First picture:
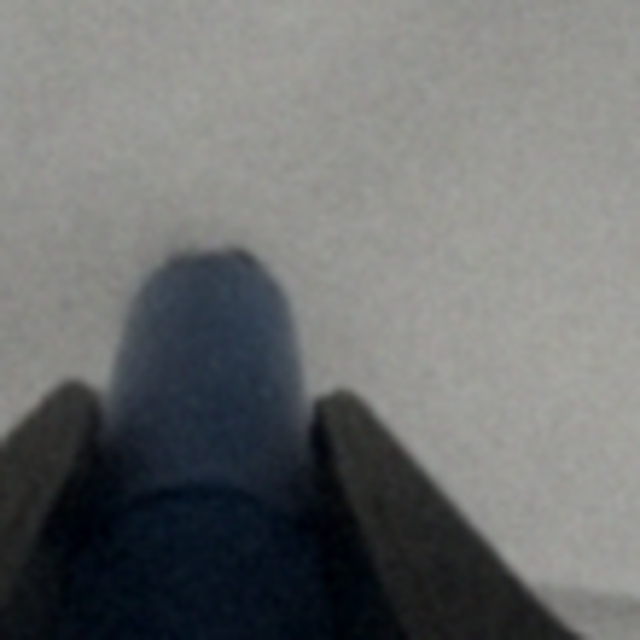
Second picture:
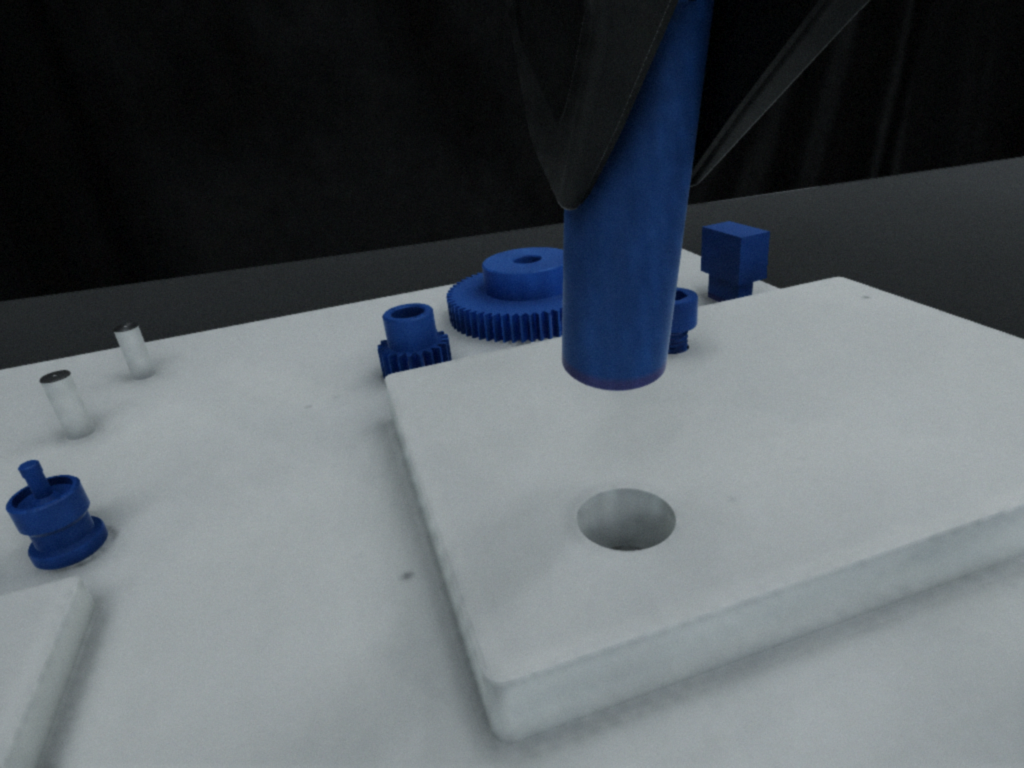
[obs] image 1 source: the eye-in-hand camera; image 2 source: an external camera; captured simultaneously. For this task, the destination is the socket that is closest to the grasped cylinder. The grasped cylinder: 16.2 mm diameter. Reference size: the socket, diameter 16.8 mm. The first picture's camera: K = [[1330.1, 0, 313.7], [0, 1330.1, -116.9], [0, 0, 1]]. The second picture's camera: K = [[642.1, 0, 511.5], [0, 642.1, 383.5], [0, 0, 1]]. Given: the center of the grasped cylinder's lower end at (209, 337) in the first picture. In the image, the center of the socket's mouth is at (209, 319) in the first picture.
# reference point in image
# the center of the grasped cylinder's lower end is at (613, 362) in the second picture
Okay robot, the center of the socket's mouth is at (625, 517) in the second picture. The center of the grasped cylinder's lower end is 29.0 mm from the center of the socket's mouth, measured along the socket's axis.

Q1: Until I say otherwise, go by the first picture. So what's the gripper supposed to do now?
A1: Tilt the grasped cylinder's back end 10° toward the top of the picture, pivoting on its leading end. Shift the grasped cylinder 2.1 mm toward the bottom of the picture. Then push it straight in.
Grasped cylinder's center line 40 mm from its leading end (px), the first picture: (199, 546)
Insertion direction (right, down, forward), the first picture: [-0.08, 0.19, 0.98]
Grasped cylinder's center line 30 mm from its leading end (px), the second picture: (626, 170)
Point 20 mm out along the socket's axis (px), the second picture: (623, 417)
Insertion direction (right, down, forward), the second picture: [0.10, 0.89, 0.44]
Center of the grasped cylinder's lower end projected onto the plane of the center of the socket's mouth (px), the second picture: (618, 510)
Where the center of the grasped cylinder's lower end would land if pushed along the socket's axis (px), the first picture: (208, 300)
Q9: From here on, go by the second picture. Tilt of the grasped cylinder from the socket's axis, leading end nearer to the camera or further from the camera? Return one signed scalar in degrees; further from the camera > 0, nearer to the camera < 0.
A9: 9
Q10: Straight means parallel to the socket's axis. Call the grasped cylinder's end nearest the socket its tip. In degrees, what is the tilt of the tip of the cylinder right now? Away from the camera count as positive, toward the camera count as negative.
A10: +9°
